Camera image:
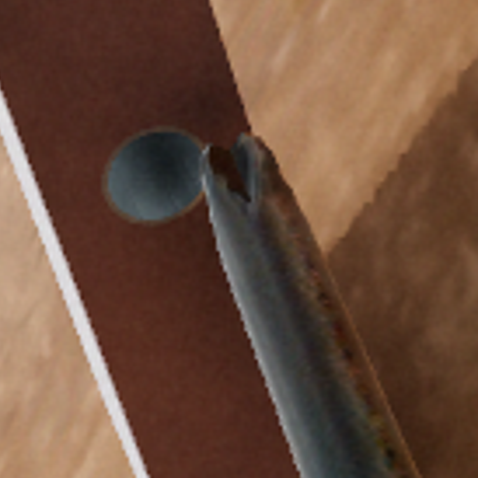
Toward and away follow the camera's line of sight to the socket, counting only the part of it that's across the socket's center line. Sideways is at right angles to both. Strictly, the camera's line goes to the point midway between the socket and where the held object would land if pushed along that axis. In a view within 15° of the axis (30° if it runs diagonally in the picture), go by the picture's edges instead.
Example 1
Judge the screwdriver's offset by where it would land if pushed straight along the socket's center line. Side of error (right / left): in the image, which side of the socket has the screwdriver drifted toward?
Right
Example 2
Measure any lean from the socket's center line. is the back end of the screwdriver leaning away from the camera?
no
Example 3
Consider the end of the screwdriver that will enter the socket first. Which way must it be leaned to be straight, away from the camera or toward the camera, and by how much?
Toward the camera, 5.1°
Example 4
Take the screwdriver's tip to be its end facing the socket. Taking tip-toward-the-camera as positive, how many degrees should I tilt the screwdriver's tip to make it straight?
5.1 degrees
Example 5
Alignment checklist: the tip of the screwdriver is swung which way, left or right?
right
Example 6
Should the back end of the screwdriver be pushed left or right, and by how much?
Right, 3.8°
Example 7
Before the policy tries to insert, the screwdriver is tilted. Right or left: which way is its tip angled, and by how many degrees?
Right, 3.8 degrees
